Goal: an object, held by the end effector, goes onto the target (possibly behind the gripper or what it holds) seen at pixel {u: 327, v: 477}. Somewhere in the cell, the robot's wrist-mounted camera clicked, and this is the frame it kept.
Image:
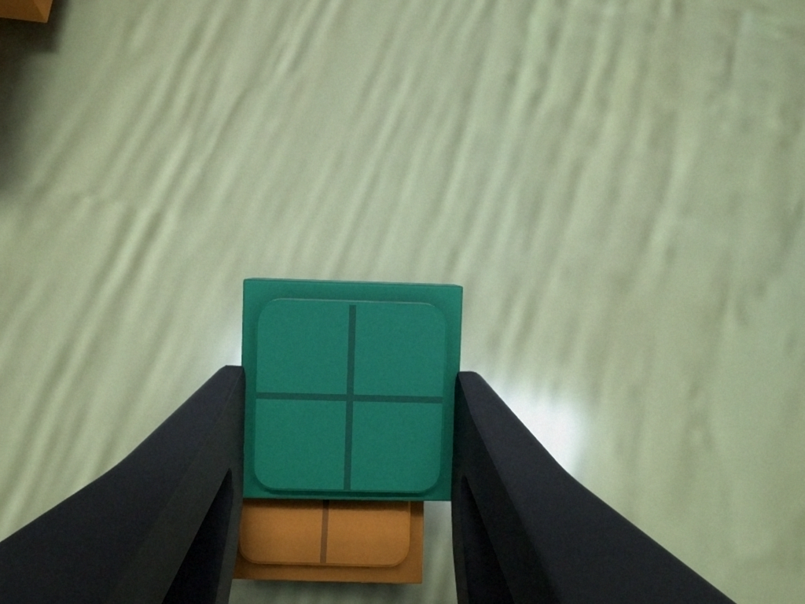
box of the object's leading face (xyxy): [246, 277, 455, 484]
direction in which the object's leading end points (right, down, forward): [-0.05, -0.05, 1.00]
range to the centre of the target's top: 13.2 cm
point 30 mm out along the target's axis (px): (321, 464)

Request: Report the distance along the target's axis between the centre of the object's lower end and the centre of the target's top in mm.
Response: Hard to tell from nearly end-on: about 4 to 18 mm. A side view would settle it.
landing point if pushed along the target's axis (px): (351, 388)

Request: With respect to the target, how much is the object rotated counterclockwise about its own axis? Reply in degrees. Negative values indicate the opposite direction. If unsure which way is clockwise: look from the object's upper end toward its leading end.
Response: 1

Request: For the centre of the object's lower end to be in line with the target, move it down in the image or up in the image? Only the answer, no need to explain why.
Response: down

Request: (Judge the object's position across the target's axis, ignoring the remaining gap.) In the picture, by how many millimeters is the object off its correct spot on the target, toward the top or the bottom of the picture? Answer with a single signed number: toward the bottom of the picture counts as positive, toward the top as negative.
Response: -14.2 mm

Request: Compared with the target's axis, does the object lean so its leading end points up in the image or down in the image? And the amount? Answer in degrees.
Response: up, 18 degrees

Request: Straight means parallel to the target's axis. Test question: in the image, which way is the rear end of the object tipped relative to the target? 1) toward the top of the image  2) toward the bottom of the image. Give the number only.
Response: 2

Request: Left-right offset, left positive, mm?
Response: -3.5 mm
